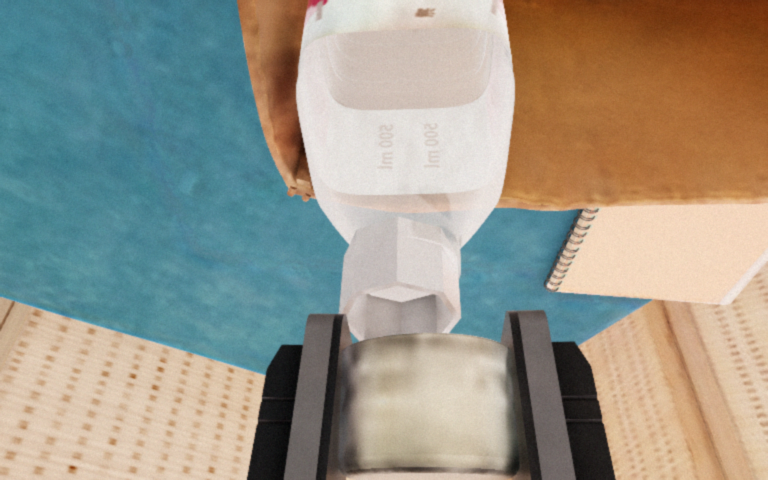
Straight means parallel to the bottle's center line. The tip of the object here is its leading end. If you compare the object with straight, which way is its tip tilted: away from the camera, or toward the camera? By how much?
Toward the camera, 16 degrees
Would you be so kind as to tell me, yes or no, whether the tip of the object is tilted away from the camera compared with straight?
No
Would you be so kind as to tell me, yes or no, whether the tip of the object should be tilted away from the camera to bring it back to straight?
Yes
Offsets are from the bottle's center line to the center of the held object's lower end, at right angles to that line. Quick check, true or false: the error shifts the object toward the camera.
True
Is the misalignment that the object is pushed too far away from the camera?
No
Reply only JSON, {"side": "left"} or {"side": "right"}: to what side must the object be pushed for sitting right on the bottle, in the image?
{"side": "left"}
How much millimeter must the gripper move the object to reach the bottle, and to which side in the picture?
5 mm to the left
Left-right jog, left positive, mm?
5 mm
